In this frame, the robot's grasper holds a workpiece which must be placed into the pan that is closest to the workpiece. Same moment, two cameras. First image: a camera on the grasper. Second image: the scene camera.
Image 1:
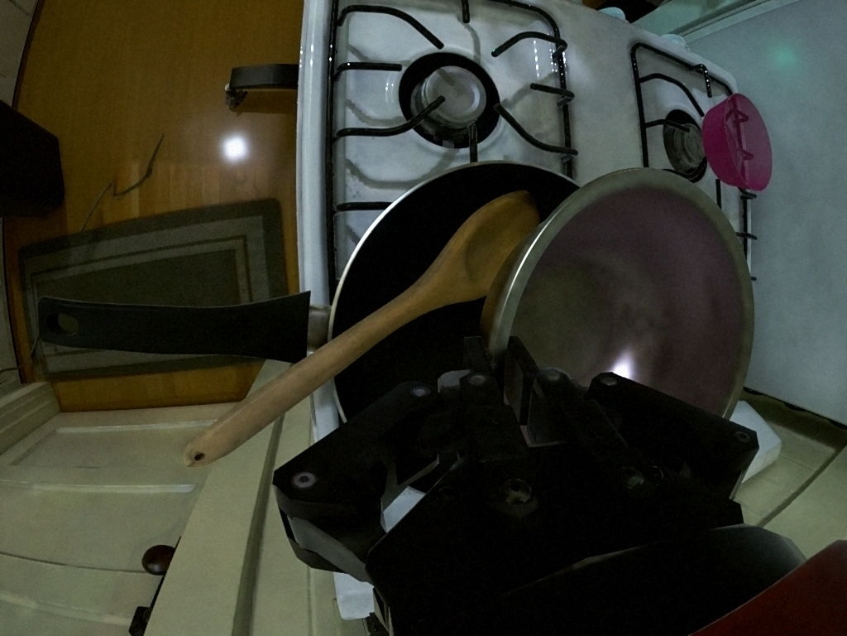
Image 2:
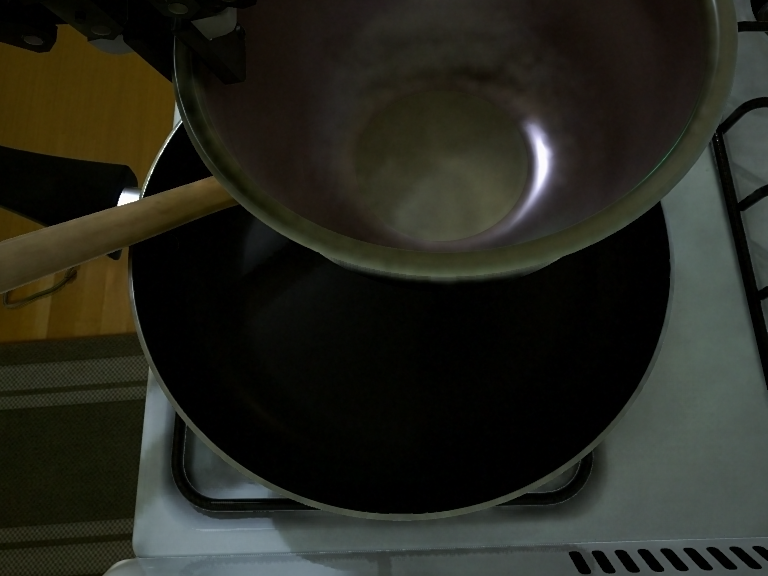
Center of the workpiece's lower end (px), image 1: (564, 327)
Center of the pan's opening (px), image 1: (516, 346)
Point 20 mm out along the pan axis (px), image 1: (529, 352)
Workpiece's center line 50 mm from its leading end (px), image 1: (609, 342)
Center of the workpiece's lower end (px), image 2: (440, 163)
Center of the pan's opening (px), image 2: (400, 233)
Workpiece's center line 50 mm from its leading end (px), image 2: (442, 93)
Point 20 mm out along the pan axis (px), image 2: (400, 215)
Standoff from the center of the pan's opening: 33.6 mm
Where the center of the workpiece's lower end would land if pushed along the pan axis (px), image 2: (435, 198)
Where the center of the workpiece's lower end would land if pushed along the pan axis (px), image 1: (538, 319)

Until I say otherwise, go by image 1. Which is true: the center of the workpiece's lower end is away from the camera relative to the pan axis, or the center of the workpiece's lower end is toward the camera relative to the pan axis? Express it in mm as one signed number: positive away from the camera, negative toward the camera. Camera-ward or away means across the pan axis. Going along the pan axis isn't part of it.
+9.6

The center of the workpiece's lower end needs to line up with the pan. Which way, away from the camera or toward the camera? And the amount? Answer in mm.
Toward, 9.6 mm

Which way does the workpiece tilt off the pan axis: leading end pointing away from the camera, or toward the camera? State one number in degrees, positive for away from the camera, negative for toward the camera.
+3

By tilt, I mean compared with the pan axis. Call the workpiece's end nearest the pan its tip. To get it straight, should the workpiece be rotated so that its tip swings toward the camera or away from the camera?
Toward the camera
